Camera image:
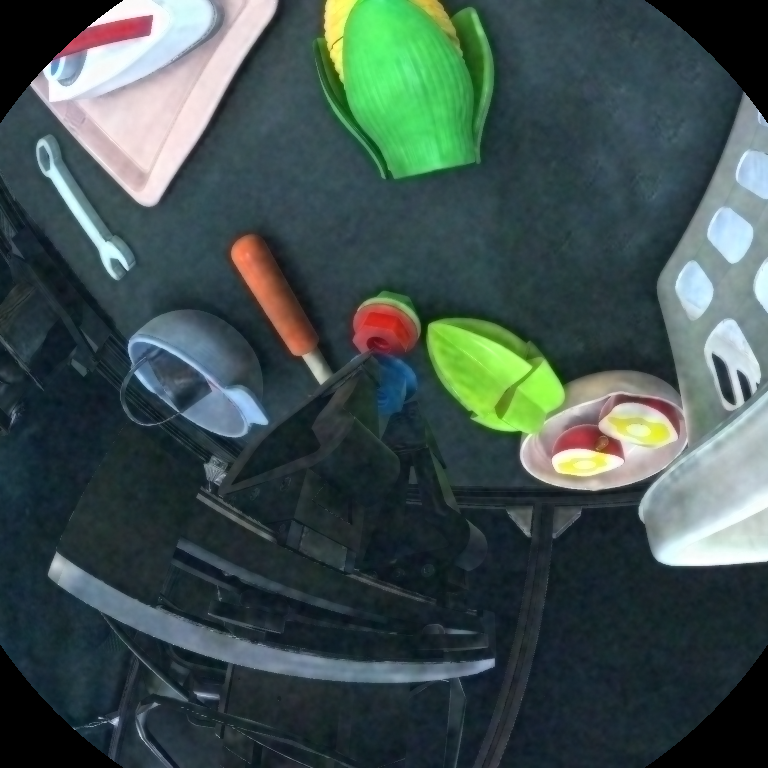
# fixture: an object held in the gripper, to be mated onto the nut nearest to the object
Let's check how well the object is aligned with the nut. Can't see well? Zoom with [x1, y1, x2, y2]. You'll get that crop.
[300, 290, 440, 430]
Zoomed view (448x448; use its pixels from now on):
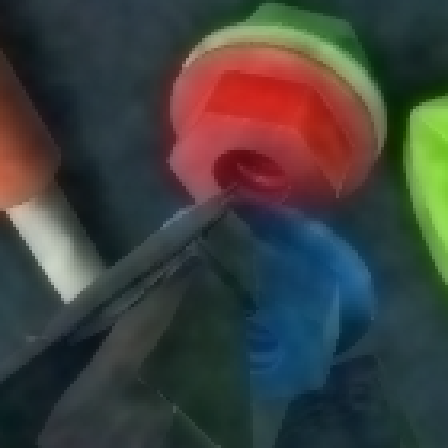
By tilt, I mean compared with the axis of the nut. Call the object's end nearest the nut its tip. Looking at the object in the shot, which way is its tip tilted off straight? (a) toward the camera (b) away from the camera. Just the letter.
b
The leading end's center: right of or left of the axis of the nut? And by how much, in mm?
right, 7.3 mm
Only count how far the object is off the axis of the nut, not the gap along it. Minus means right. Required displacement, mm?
7.3 mm
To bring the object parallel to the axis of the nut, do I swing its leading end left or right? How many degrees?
right, 1°
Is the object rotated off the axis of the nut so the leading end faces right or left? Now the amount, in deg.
left, 1°
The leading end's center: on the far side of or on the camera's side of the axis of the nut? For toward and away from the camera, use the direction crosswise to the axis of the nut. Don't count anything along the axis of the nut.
far side
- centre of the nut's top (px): (251, 180)
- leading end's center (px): (263, 280)
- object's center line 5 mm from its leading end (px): (254, 304)
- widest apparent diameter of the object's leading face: 231 px
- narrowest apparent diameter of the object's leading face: 151 px
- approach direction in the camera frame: [0.28, -0.76, 0.58]
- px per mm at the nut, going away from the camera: 4.3
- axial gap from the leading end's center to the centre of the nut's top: 13.0 mm
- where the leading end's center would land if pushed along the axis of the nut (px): (286, 218)
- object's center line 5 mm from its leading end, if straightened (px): (253, 305)
